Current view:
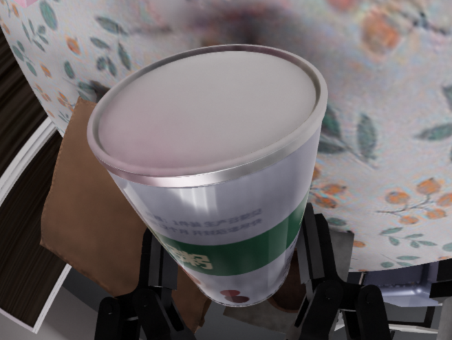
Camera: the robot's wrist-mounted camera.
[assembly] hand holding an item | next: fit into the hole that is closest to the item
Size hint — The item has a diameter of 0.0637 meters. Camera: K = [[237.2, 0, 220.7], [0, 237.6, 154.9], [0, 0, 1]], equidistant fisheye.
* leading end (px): x=239, y=258
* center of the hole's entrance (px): x=295, y=279
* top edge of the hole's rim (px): x=291, y=251
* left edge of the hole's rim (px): x=264, y=284
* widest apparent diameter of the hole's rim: 63 px
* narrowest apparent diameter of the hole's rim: 58 px
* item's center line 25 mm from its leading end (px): x=236, y=242
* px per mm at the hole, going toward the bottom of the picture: 0.9
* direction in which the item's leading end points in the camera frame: [0.15, 0.72, 0.68]

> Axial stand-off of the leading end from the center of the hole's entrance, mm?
Hard to tell from nearly end-on: about 108 to 136 mm. A side view would help.
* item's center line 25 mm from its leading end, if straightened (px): x=226, y=246
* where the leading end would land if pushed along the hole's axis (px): x=272, y=287

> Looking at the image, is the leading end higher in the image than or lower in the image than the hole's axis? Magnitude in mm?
lower, 5 mm

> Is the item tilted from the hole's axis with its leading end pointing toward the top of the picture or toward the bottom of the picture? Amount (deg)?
down, 4°

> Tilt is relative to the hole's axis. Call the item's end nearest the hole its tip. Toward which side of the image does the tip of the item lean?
Left
